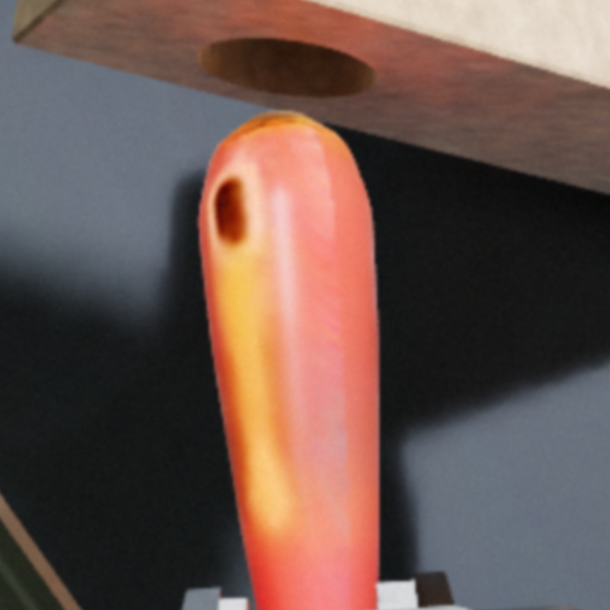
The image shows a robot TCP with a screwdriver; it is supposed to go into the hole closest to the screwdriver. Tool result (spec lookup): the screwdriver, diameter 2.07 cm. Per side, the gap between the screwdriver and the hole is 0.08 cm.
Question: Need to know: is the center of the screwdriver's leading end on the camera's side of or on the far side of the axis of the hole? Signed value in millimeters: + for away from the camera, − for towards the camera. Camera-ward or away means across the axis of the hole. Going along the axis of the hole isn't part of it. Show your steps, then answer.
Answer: Leading end at x=277, y=123, hole at x=287, y=69
Gap along the axis ≈ 6.7 mm
Pushed straight in, it lands at x=283, y=70
Its miss has a component of 1.7 px away from the camera
Scale that way ≈ 2.47 px/mm
Offset = 1.7 / 2.47 = 0.7 mm
So: 0.7
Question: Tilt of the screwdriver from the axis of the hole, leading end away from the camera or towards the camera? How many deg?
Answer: Away, 8°
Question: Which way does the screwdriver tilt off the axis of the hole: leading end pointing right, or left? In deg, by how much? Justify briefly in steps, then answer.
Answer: Leading end at x=277, y=123
50 mm back along its center line: x=311, y=531
If it were straight, that would be at x=226, y=534
The difference has a component of 82.1 px right
At about 8.69 px/mm, that's 82.1 / 8.69 = 9.4 mm
Its tail end leans asin(9.4 / 50) = 11° that way, so its leading end points left
So: Left, 11°
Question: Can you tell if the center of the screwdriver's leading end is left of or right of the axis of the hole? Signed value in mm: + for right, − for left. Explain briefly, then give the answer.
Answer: Leading end at x=277, y=123, hole at x=287, y=69
Gap along the axis ≈ 6.7 mm
Pushed straight in, it lands at x=283, y=70
Its miss has a component of 3.8 px left
Scale that way ≈ 8.15 px/mm
Offset = 3.8 / 8.15 = 0.5 mm
So: -0.5
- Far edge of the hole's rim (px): x=284, y=95
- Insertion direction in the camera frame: [0.11, -0.98, 0.16]
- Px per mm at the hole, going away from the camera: 2.5
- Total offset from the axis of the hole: 0.8 mm
